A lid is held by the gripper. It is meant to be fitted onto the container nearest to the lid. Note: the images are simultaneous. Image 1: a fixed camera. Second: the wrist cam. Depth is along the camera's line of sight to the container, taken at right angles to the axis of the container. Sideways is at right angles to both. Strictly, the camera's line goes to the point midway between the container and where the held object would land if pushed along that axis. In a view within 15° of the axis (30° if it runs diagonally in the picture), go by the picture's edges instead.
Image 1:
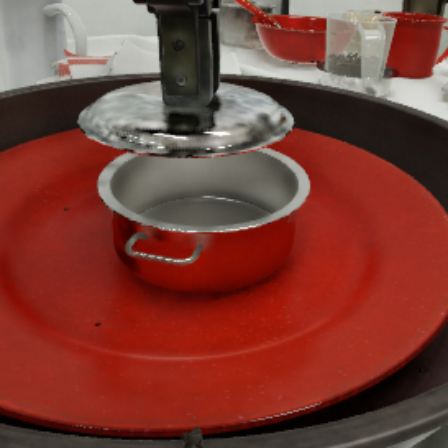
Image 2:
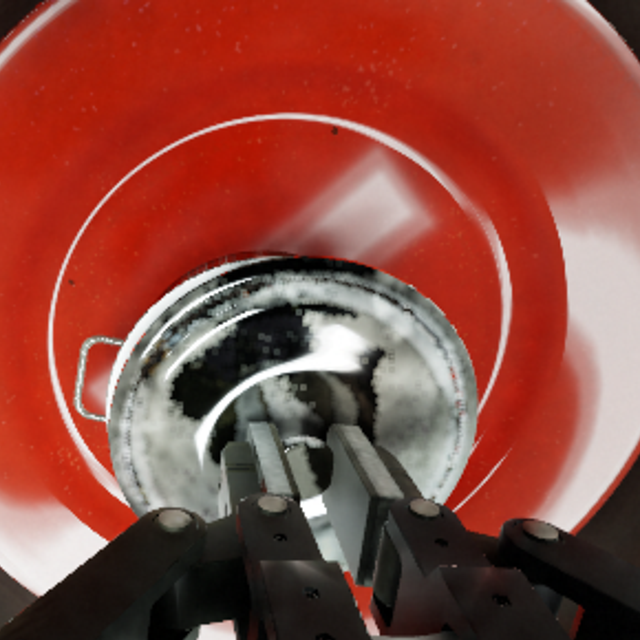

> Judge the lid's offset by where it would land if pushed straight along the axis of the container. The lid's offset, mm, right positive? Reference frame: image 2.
4.7 mm

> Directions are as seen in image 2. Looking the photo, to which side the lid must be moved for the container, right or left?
Left

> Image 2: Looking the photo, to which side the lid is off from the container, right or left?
Right

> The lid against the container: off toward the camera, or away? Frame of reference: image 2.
toward the camera
